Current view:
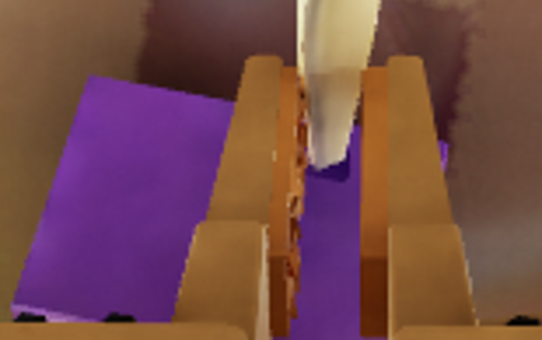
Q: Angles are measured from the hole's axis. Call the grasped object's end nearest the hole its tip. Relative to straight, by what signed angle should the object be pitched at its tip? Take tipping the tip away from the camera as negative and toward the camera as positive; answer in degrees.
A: -1.8°
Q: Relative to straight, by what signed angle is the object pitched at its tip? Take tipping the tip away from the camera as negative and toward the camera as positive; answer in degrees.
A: +1.8°
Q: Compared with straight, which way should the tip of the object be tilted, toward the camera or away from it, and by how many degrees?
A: Away from the camera, 1.8°
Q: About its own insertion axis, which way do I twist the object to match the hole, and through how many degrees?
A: Clockwise, through 36.8 degrees.
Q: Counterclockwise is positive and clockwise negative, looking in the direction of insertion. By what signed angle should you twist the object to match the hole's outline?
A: -36.8°
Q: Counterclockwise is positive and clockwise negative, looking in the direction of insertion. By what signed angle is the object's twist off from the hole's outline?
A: +36.8°
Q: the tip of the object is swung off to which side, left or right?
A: left
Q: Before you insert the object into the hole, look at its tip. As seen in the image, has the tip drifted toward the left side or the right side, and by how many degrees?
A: The left side, 1.5 degrees
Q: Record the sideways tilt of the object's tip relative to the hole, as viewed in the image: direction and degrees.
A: Left, 1.5°
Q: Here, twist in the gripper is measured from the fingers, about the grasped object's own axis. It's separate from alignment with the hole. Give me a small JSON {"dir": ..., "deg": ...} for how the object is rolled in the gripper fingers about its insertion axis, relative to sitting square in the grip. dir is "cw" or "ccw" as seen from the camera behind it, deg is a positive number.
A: {"dir": "ccw", "deg": 25.9}
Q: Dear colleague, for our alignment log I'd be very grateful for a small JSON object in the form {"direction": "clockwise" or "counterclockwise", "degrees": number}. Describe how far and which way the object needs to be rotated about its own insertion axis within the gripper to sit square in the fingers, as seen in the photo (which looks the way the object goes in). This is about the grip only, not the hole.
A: {"direction": "clockwise", "degrees": 25.9}
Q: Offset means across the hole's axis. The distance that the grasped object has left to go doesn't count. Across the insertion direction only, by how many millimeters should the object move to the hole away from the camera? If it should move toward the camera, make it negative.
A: +8.4 mm
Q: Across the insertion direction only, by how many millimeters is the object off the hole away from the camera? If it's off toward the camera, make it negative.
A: -8.4 mm
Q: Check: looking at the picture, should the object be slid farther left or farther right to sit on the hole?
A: Farther left
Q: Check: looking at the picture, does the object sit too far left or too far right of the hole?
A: Too far right
